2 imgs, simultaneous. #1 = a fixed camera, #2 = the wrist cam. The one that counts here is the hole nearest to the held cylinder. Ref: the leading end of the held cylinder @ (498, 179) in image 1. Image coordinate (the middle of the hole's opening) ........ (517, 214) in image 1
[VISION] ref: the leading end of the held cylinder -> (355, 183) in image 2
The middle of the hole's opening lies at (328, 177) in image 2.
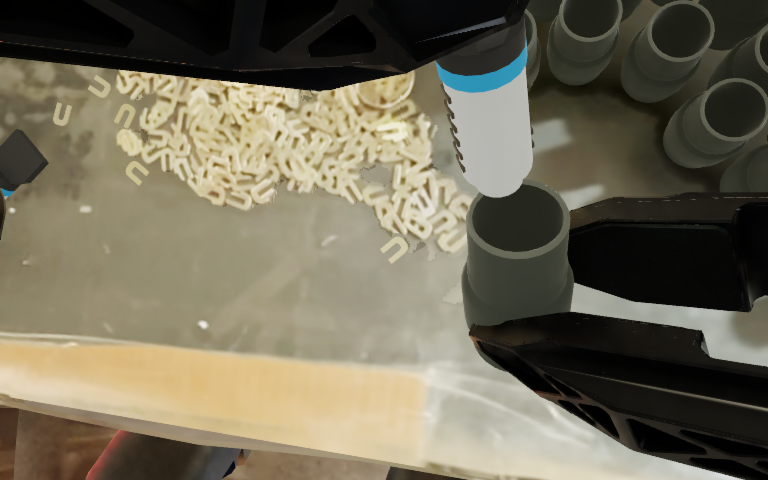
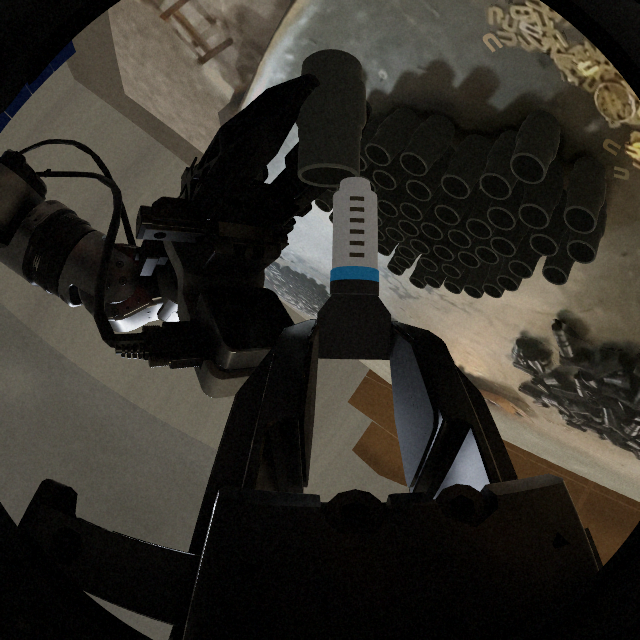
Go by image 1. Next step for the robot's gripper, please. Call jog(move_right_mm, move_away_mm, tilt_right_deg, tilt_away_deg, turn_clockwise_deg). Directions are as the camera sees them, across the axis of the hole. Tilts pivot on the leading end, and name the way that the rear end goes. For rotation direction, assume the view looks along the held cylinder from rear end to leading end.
jog(3.5, -8.4, 4, 1, 0)
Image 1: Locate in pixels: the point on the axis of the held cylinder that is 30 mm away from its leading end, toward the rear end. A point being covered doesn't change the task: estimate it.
(482, 64)
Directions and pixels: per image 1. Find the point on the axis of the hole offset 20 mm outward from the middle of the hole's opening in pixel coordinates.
(516, 143)
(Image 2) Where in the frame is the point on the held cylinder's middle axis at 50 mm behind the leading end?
(353, 333)
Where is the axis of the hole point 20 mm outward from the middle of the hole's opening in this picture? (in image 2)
(326, 234)
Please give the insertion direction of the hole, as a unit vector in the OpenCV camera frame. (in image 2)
[0.03, -1.00, -0.06]
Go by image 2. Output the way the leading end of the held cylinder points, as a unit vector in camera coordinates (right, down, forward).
[0.02, -1.00, 0.01]
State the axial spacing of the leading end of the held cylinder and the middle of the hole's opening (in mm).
2 mm
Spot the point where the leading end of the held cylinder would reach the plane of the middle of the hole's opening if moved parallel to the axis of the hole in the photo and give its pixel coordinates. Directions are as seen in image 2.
(355, 178)
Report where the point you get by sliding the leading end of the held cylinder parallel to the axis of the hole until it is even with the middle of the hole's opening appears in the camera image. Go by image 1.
(499, 185)
